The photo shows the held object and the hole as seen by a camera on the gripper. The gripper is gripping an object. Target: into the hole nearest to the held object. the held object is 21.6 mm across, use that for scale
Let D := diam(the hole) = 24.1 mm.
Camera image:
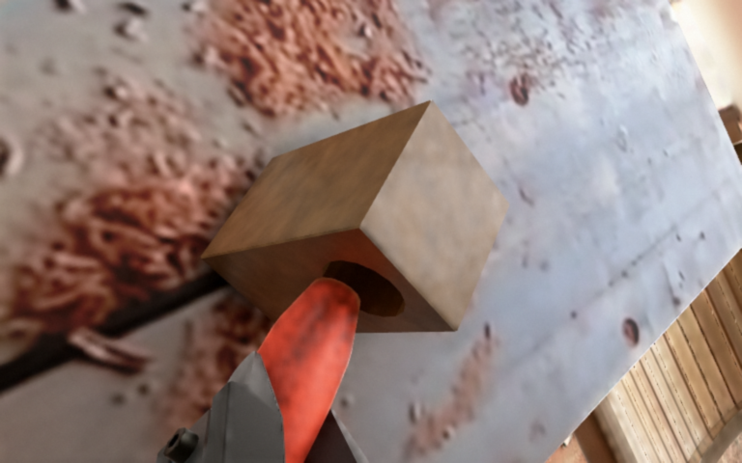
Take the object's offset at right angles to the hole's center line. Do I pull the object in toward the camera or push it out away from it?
Pull it in toward the camera, 1.7 mm.
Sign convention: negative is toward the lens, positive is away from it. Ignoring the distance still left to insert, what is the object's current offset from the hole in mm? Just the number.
1.7
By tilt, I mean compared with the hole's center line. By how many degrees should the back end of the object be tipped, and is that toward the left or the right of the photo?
2°, toward the left.
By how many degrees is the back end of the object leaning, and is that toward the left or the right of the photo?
2°, toward the right.
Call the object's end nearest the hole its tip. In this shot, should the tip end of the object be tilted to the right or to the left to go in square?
It should be tilted to the right.
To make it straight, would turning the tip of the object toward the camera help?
Yes
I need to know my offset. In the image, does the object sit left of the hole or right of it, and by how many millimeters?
Left of it, 5.7 mm
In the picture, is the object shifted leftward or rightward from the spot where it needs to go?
It's shifted leftward.
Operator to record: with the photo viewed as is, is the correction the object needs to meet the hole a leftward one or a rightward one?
Rightward
